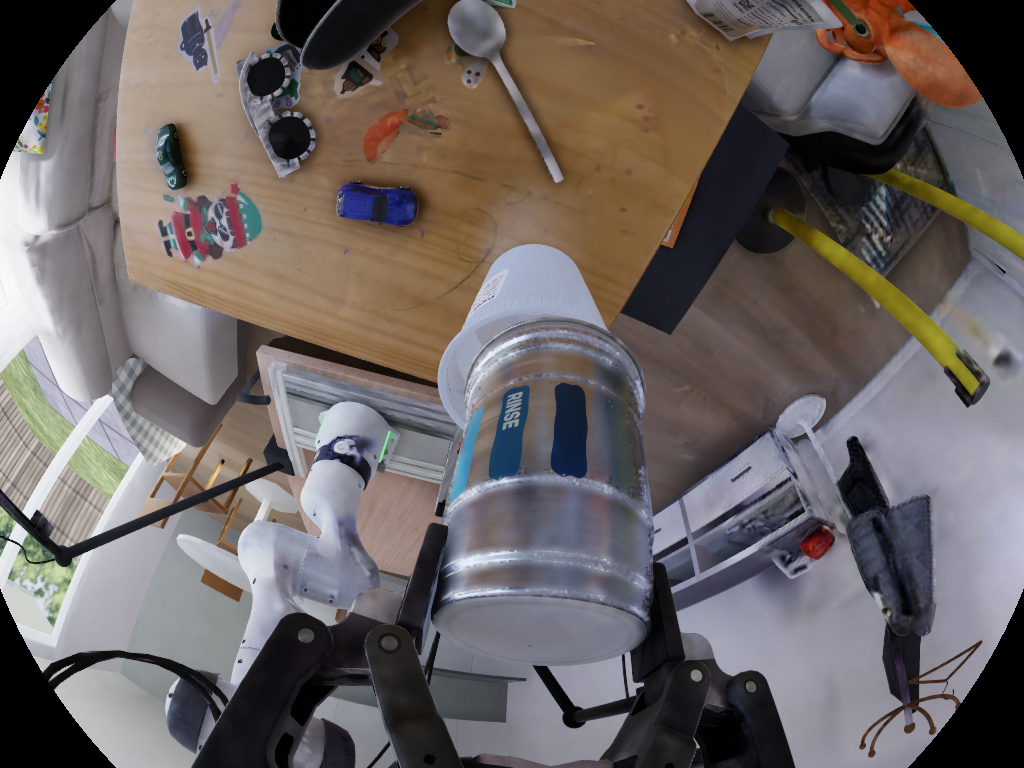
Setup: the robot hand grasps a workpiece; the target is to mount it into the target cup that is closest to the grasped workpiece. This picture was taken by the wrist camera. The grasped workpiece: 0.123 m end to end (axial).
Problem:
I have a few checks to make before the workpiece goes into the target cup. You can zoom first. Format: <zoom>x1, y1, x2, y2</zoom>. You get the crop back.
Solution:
<zoom>260, 158, 870, 768</zoom>
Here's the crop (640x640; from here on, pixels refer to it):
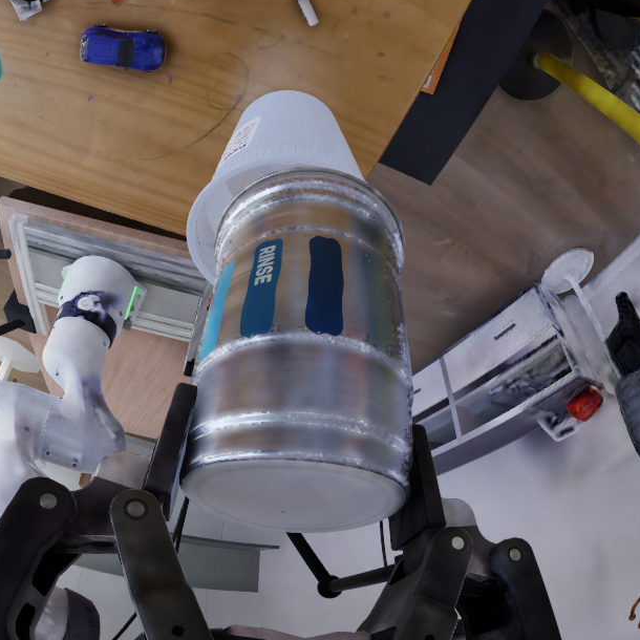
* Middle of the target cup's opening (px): [288, 246]
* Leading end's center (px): [309, 255]
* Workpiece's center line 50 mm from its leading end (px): [306, 327]
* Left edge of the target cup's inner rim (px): [192, 249]
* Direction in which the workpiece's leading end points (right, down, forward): [0.11, -0.54, 0.84]
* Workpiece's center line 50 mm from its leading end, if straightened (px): [313, 338]
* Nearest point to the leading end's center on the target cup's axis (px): [288, 276]
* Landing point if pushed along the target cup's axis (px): [307, 225]
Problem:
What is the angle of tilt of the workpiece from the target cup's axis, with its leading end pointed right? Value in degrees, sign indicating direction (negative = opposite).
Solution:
3
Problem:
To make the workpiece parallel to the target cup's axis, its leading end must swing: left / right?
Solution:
Left
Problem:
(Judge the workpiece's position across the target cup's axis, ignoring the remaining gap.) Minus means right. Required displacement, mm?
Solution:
11.0 mm
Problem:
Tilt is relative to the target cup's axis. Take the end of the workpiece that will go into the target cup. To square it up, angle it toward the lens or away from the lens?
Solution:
Toward the lens
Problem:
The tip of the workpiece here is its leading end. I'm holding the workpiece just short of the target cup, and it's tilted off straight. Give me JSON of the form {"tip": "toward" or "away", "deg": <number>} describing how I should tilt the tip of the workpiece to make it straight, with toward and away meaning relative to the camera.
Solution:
{"tip": "toward", "deg": 8}
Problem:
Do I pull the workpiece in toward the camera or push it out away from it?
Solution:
Push it out away from the camera, 14.8 mm.
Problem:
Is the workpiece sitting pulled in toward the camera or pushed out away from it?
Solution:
Pulled in toward the camera, 14.8 mm.
